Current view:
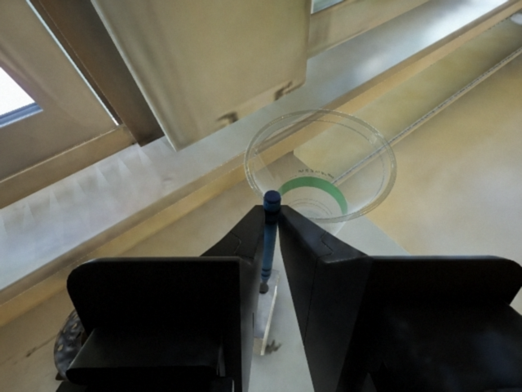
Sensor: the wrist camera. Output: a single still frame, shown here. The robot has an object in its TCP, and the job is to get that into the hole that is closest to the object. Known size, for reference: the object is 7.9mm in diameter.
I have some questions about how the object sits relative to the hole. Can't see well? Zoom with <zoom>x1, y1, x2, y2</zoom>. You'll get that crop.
<zoom>190, 230, 290, 330</zoom>
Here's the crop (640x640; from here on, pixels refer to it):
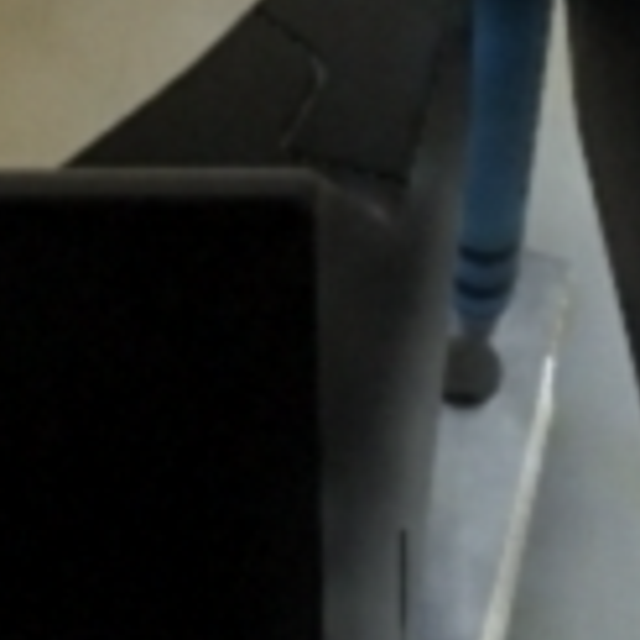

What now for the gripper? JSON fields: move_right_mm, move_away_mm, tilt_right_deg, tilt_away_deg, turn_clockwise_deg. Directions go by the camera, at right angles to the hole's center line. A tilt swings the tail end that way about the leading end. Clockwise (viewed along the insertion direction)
{"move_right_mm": -0.7, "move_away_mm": -0.7, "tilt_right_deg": 1, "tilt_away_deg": 5, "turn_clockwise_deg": 0}
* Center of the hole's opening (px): [464, 370]
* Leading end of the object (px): [475, 332]
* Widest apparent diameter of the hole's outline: 78 px
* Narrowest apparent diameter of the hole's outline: 73 px
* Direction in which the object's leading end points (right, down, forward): [-0.03, 0.71, 0.70]
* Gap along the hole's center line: 7.2 mm
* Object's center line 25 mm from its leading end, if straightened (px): [492, 200]
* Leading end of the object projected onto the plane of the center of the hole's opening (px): [471, 365]
